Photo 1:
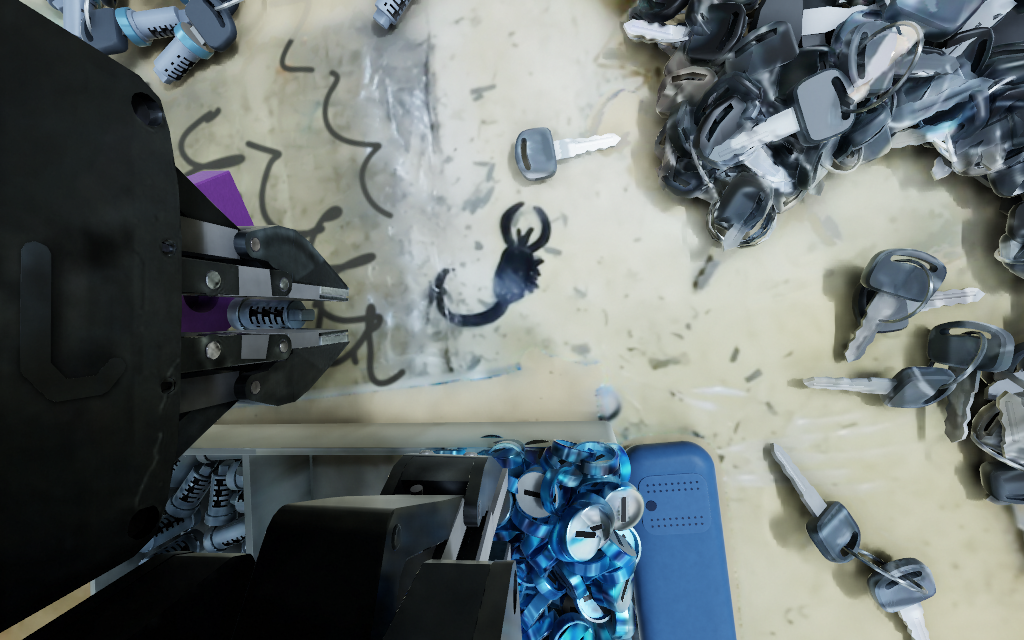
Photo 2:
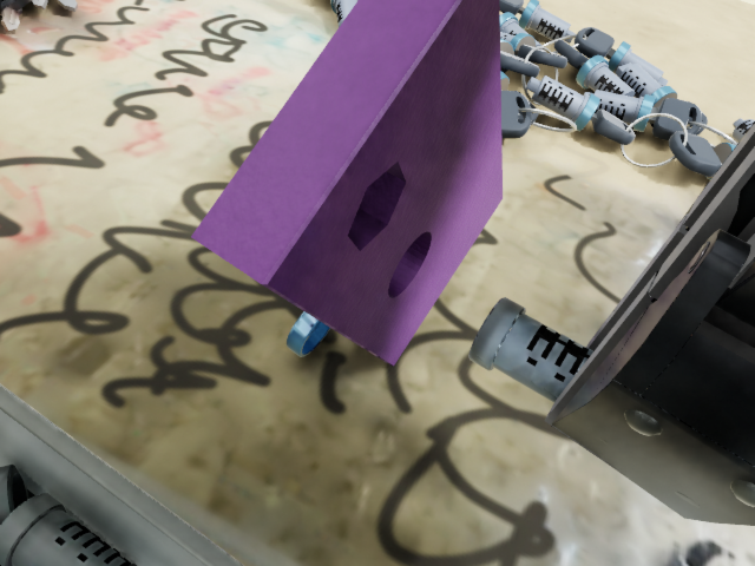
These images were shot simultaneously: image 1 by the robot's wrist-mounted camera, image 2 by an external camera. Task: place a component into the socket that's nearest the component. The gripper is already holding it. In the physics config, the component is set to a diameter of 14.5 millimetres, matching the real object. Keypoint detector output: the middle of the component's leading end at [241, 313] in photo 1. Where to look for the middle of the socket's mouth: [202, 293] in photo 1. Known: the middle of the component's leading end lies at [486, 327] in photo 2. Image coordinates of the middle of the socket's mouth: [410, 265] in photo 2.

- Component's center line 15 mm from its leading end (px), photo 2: [554, 366]
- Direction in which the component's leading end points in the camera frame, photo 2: [-0.82, -0.47, 0.33]
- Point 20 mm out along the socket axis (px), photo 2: [486, 310]

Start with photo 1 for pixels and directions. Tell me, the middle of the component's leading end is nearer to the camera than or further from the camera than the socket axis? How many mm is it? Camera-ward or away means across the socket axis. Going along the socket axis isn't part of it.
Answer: Nearer, 4.5 mm
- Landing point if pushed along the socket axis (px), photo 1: [192, 312]

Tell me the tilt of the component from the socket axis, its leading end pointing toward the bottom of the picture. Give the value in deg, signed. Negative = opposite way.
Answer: 0

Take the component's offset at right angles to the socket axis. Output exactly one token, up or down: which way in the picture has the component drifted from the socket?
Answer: down

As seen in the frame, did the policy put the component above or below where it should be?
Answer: Below
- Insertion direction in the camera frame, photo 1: [-0.99, -0.03, 0.12]
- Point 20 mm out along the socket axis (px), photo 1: [243, 293]
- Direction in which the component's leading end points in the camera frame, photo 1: [-0.99, -0.02, 0.16]
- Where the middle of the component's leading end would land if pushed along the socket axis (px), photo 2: [393, 271]
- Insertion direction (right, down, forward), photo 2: [-0.81, -0.50, 0.31]
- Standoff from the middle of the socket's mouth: 23.1 mm

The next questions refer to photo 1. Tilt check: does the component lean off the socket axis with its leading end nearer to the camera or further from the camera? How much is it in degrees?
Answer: Further, 2°
